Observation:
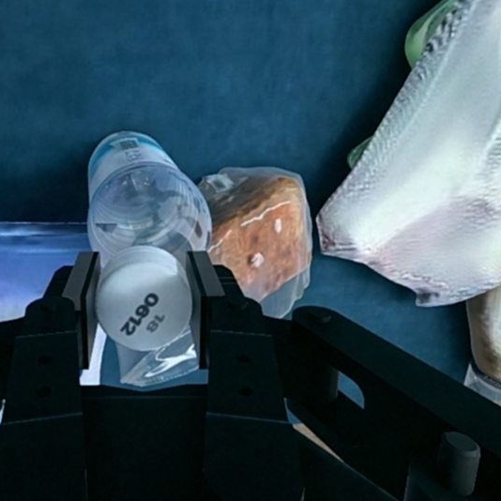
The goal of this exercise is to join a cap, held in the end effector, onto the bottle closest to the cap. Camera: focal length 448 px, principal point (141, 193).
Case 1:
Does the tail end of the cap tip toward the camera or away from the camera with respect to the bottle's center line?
Toward
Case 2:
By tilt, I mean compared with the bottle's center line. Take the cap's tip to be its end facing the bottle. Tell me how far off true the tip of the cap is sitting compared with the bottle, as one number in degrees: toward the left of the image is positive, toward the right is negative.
-5°
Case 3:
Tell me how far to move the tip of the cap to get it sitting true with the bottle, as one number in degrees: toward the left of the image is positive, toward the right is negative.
5°
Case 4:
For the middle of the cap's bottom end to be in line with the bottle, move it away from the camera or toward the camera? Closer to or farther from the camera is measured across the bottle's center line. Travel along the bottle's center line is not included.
Away
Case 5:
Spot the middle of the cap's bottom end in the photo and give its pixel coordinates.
(143, 286)
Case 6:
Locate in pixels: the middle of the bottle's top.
(167, 273)
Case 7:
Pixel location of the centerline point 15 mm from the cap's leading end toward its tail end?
(143, 306)
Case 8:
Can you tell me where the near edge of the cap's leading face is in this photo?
(130, 246)
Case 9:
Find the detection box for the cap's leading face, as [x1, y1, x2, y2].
[98, 244, 187, 326]
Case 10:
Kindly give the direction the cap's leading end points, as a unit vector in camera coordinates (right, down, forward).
[0.00, -0.22, 0.98]
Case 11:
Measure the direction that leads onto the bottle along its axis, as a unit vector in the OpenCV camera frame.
[-0.13, -0.30, 0.95]
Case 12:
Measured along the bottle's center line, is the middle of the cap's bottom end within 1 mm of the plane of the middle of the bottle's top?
No
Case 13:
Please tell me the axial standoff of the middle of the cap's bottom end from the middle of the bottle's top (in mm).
12 mm
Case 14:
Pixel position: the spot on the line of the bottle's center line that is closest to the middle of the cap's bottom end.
(173, 290)
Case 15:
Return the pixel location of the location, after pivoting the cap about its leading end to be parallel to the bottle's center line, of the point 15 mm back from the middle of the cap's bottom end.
(149, 310)
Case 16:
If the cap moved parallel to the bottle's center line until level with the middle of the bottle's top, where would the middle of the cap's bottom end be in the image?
(138, 270)
